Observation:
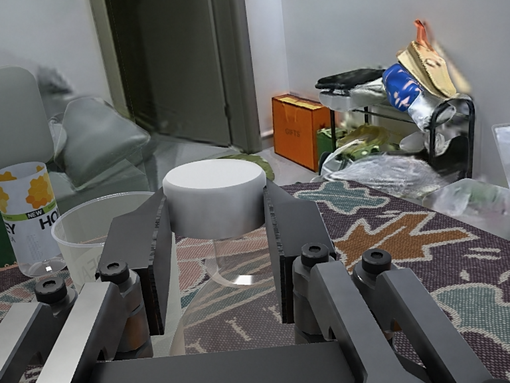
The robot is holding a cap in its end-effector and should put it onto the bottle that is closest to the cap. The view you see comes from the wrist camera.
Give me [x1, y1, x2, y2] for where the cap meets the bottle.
[90, 90, 350, 350]
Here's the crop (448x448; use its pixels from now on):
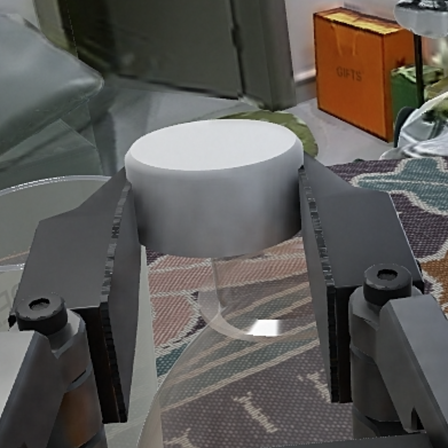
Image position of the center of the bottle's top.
(286, 282)
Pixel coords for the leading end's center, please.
(219, 221)
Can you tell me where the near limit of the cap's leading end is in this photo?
(222, 257)
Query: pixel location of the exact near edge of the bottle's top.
(296, 329)
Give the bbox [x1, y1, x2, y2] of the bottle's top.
[197, 240, 376, 331]
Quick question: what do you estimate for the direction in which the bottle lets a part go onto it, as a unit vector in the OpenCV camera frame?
[0.11, 0.91, 0.39]
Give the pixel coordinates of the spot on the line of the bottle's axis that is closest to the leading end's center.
(275, 192)
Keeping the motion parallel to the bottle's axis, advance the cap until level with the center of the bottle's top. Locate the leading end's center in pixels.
(234, 313)
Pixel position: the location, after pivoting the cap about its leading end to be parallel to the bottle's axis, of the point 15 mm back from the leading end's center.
(208, 147)
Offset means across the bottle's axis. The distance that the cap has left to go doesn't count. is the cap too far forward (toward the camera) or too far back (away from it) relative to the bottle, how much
too far forward, 9.5 mm
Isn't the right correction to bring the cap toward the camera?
No
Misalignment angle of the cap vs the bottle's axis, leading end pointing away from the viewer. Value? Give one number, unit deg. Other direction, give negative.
-3
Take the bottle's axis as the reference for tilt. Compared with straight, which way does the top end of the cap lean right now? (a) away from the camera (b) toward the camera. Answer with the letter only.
a
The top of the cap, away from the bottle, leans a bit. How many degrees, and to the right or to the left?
4° to the right
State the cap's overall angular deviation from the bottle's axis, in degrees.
5°
